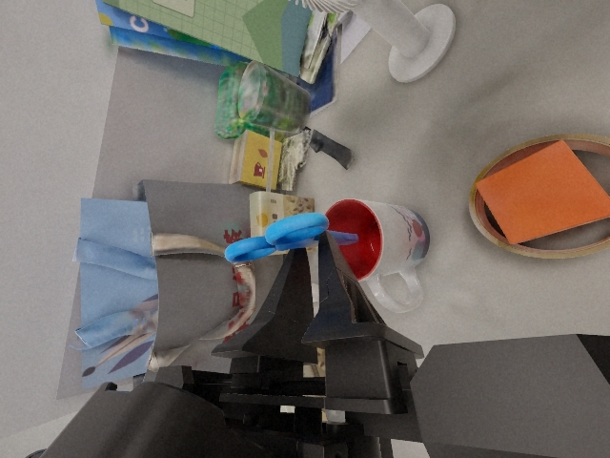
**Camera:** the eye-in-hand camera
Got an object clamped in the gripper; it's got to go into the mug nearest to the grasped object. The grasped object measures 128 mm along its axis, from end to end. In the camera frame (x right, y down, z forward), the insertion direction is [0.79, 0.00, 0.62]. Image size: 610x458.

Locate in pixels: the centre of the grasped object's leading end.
(354, 239)
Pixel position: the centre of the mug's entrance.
(345, 240)
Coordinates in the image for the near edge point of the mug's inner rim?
(380, 238)
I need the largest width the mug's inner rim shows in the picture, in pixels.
79
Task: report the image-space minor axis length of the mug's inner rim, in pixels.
60
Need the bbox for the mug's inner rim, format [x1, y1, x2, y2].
[319, 201, 380, 279]
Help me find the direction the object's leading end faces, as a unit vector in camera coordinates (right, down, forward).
[0.57, 0.05, 0.82]
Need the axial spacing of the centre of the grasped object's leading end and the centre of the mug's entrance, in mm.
0.7
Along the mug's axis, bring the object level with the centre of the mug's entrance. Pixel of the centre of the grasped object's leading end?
(354, 239)
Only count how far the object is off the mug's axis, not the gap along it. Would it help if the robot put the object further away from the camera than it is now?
Yes
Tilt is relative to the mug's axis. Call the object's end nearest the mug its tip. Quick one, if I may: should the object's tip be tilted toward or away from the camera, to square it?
Toward
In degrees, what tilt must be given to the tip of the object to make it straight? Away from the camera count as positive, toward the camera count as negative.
-17°
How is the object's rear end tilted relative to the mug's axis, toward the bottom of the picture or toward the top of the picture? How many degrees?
1 degree up
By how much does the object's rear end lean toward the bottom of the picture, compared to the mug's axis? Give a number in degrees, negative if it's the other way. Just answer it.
-1
